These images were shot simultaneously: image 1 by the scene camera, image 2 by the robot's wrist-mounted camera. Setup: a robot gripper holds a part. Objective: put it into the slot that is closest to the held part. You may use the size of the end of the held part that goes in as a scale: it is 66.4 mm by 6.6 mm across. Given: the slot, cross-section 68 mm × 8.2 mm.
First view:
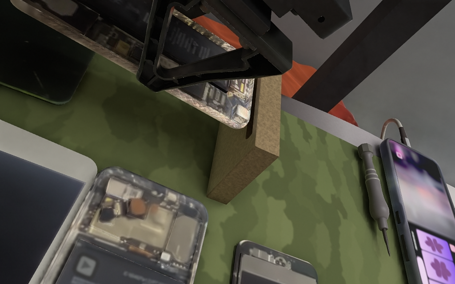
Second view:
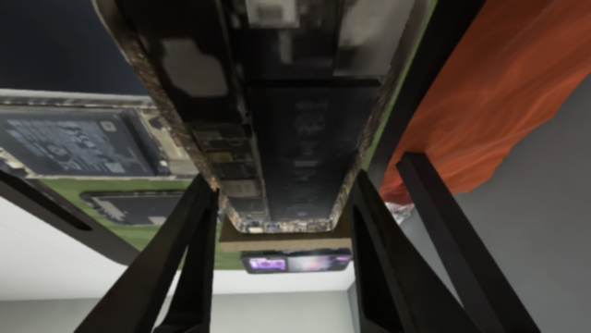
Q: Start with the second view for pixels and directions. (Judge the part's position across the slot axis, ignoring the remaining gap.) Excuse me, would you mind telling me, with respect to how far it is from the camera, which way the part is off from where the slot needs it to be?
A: Too near the camera
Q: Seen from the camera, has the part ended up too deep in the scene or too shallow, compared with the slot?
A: Too shallow
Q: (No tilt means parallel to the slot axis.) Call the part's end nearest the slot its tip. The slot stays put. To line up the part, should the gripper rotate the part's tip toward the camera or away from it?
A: Rotate the tip 7° toward the camera.
